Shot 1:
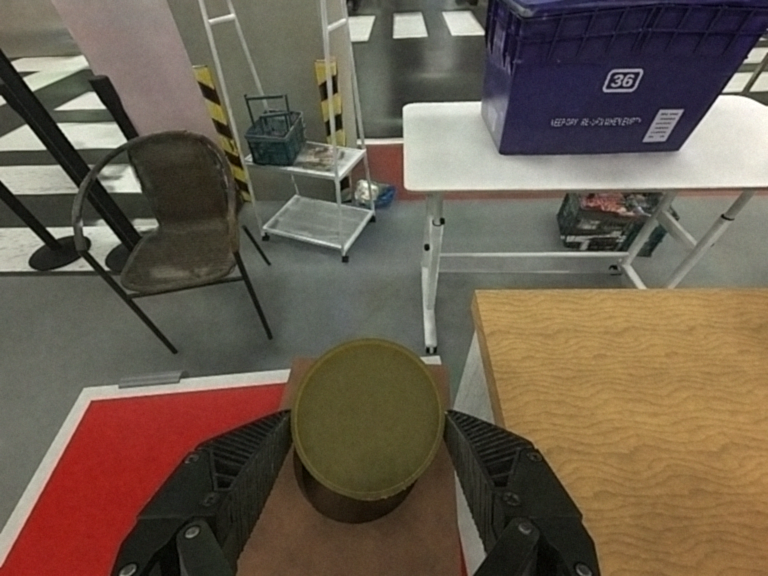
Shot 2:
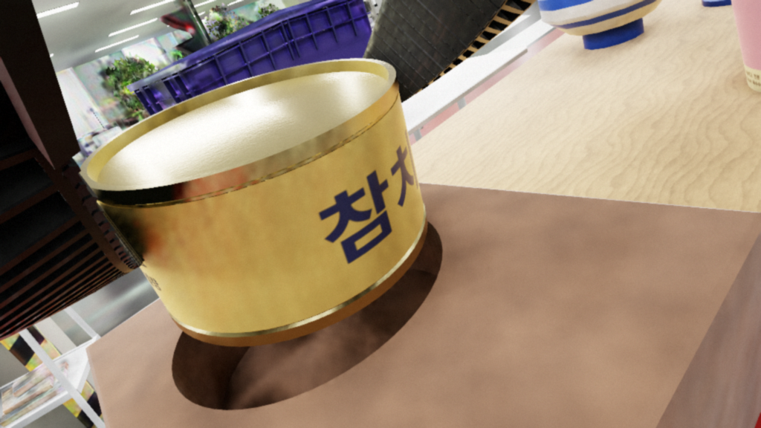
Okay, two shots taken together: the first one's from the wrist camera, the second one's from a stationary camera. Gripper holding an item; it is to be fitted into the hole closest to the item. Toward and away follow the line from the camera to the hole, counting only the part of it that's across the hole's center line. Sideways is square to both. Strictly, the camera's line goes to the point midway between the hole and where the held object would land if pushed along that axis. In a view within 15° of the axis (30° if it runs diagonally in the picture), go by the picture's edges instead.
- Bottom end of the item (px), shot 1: (371, 425)
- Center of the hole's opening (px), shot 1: (358, 445)
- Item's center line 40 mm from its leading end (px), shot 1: (368, 407)
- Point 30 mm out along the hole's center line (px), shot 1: (353, 426)
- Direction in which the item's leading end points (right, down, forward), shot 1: [0.00, 0.55, 0.83]
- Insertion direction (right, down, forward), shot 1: [0.03, 0.68, 0.73]
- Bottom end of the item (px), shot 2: (298, 242)
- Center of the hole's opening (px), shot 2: (306, 286)
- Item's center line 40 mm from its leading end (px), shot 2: (243, 109)
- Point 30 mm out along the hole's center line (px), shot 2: (252, 190)
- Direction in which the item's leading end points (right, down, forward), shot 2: [0.23, 0.83, 0.51]
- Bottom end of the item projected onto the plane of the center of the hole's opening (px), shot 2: (309, 263)
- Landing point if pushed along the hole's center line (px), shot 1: (371, 430)
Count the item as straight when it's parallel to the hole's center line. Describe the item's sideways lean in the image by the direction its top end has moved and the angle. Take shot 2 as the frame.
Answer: Right, 5.1°
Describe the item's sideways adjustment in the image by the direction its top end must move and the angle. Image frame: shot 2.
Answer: Left, 5.1°
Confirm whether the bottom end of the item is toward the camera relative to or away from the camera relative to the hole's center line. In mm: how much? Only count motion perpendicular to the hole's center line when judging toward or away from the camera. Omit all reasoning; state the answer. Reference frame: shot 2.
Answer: Away, 11 mm
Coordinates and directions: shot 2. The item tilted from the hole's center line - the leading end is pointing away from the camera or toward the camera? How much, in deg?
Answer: Away, 8.1°
